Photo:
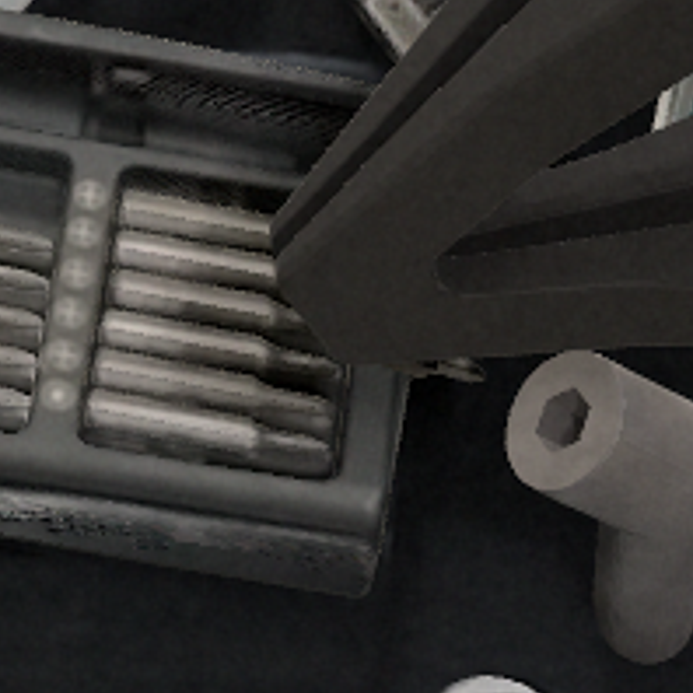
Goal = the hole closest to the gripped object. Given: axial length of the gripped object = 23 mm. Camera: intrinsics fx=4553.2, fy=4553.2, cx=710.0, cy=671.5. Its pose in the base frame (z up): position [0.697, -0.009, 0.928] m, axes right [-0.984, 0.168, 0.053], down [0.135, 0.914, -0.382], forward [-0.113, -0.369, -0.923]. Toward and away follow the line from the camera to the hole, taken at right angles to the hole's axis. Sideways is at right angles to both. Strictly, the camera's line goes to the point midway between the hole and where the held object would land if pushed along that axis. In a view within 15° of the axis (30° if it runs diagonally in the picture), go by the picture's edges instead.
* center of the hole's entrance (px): (562, 420)
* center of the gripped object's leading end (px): (481, 375)
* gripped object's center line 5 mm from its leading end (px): (452, 366)
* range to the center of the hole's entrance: 49.8 cm
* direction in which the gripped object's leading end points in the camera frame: [0.58, 0.15, 0.80]
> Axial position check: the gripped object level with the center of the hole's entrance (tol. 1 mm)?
no
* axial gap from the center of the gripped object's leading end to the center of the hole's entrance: 18 mm
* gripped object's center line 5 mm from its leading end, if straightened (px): (451, 360)
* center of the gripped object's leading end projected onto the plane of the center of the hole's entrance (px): (587, 428)
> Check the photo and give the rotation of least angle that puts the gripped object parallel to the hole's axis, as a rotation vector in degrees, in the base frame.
[6, 0, -5]
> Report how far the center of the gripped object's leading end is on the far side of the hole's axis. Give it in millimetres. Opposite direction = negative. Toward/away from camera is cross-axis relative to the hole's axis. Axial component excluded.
-4
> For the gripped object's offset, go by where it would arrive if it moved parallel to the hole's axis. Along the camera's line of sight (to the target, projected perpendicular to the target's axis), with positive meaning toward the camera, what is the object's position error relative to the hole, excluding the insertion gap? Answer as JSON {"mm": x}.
{"mm": 4}
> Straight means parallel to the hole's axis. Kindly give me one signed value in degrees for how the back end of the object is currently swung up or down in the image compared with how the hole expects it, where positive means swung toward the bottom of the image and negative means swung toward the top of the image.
+5°
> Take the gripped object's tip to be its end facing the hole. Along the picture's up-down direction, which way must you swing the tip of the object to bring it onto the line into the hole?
Downward
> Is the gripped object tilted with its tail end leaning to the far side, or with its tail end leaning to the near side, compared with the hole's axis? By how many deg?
5° to the near side
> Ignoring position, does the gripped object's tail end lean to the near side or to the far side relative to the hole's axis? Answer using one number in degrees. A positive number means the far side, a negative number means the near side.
-5
